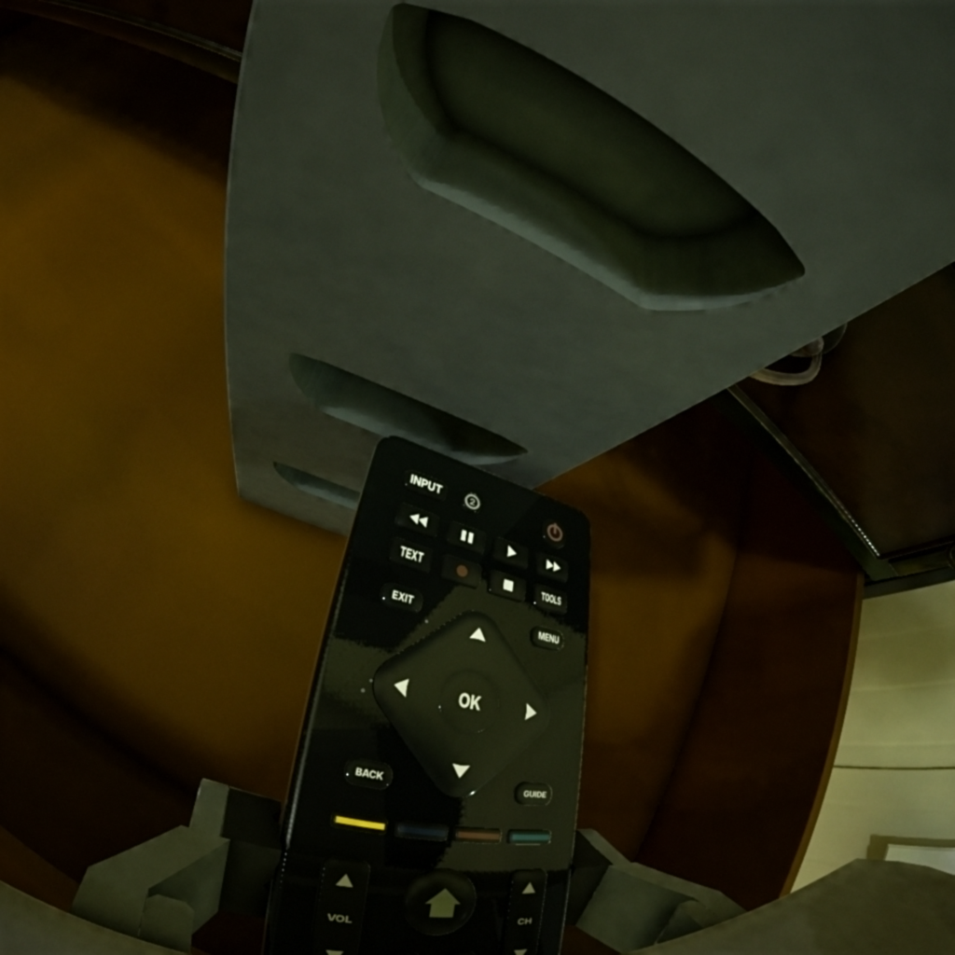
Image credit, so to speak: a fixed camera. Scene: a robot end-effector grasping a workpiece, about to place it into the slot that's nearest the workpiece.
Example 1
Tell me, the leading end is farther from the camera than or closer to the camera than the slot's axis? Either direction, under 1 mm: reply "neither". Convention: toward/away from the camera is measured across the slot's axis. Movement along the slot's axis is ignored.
Farther
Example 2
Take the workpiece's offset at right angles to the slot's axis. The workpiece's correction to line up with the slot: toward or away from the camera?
Toward
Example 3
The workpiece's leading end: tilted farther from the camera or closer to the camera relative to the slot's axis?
Farther
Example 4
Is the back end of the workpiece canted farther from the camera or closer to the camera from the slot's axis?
Closer
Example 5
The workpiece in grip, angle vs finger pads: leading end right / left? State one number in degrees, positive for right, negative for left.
0
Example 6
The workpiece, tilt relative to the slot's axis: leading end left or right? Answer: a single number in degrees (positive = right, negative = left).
-3
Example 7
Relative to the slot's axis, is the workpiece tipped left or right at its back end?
Right
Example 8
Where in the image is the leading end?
(476, 491)
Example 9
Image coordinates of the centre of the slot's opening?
(401, 420)
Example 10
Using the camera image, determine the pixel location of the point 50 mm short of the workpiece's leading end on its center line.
(446, 702)
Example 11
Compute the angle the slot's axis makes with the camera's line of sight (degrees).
63 degrees
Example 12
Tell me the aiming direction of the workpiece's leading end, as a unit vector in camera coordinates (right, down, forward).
[0.12, -0.81, 0.57]
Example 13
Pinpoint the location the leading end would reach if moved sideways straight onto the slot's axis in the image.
(391, 450)
